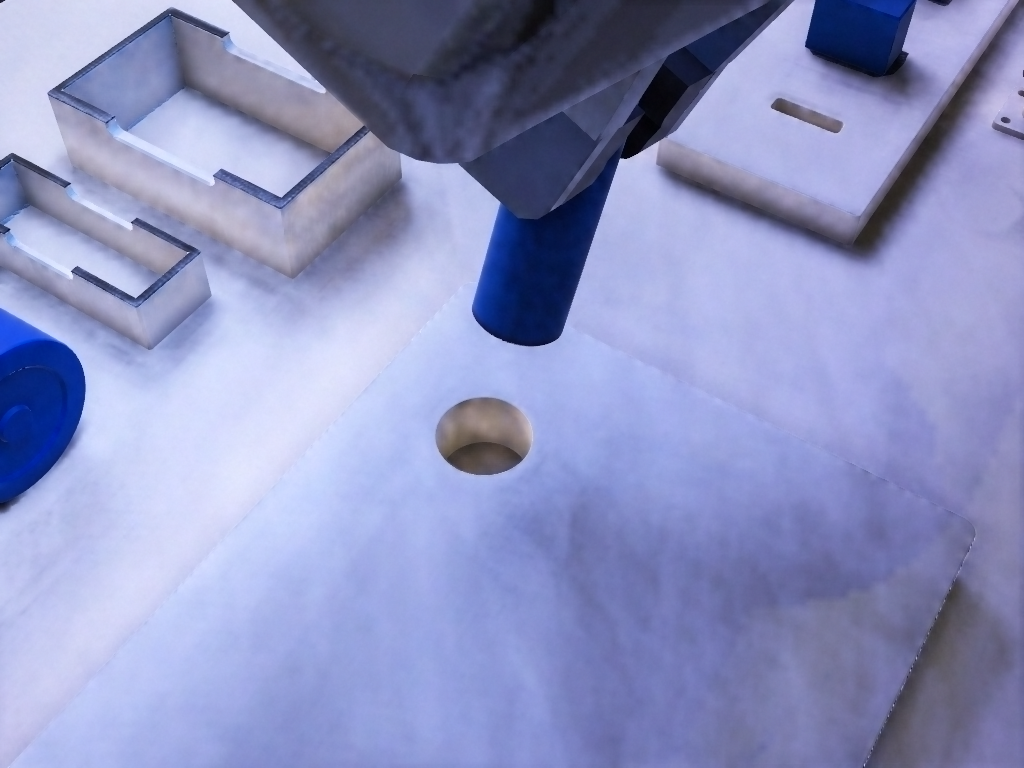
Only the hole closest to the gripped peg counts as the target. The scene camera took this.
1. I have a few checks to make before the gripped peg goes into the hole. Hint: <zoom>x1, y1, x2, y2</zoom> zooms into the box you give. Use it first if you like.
<zoom>330, 150, 710, 530</zoom>
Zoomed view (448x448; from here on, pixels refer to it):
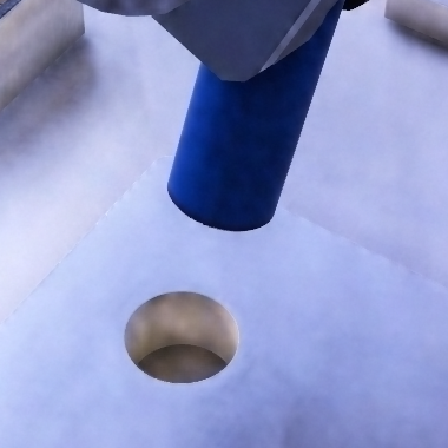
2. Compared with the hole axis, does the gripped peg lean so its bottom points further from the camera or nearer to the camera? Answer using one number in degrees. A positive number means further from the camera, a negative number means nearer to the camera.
-13
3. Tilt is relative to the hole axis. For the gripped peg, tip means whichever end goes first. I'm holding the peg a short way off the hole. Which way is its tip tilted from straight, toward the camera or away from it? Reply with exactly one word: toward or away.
toward
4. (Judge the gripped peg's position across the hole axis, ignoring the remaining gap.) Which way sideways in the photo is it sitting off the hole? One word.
right
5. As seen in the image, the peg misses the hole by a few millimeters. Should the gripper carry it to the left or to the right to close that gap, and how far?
To the left, 5.5 mm
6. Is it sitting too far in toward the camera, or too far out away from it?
Too far out away from it
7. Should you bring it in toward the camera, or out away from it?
In toward the camera
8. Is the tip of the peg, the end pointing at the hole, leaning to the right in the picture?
No
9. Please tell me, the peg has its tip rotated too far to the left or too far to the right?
Too far to the left.
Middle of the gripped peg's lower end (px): [220, 199]
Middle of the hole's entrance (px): [181, 336]
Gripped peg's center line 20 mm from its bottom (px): [256, 79]
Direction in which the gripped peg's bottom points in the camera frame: [-0.24, 0.77, 0.59]
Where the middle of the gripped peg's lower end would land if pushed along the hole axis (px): [217, 307]
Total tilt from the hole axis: 19°
